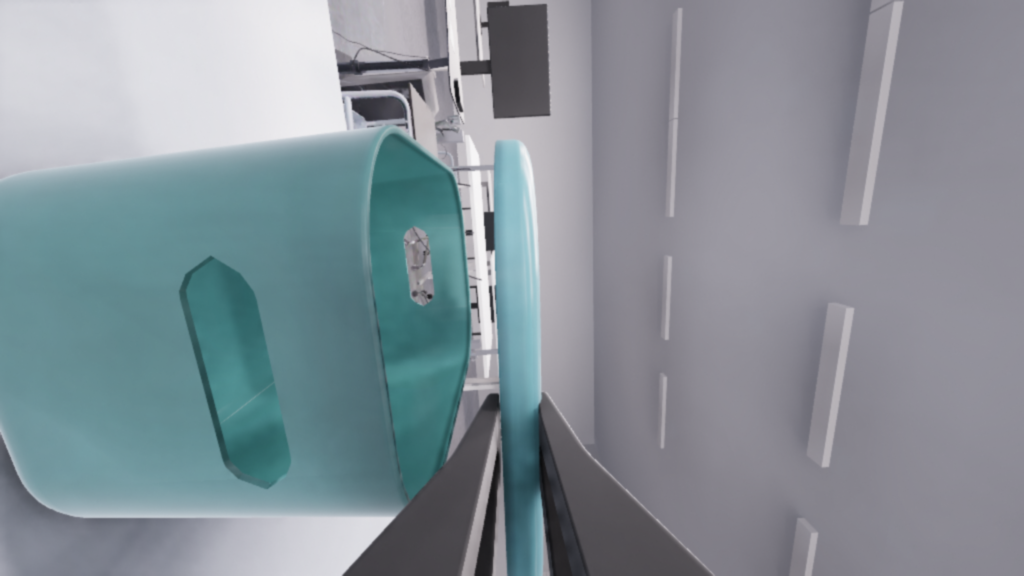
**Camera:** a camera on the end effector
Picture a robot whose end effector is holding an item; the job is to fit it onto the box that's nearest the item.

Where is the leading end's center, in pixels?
(507, 315)
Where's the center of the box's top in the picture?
(447, 290)
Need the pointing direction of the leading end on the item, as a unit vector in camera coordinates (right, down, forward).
[-1.00, 0.03, 0.00]
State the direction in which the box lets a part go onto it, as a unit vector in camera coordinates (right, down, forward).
[-1.00, 0.06, -0.01]
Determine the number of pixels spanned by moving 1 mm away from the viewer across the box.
0.3
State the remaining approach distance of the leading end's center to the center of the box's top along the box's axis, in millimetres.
38.2 mm
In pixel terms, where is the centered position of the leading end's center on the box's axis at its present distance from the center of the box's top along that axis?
(505, 286)
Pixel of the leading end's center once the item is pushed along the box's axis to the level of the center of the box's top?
(445, 318)
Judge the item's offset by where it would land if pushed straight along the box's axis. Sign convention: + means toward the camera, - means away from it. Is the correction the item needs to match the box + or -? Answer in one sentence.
The correction is -.
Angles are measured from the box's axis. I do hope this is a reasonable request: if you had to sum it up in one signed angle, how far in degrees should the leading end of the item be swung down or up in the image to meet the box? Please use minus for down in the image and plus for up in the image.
-1.8°
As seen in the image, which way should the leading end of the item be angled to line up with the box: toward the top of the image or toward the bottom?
bottom
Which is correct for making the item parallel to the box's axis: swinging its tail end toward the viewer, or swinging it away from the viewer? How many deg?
away, 0.6°
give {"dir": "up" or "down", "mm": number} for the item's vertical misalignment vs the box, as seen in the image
{"dir": "down", "mm": 18.1}
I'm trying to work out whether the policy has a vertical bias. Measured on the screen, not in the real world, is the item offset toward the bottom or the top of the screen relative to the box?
Bottom
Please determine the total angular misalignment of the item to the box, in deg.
1.9°
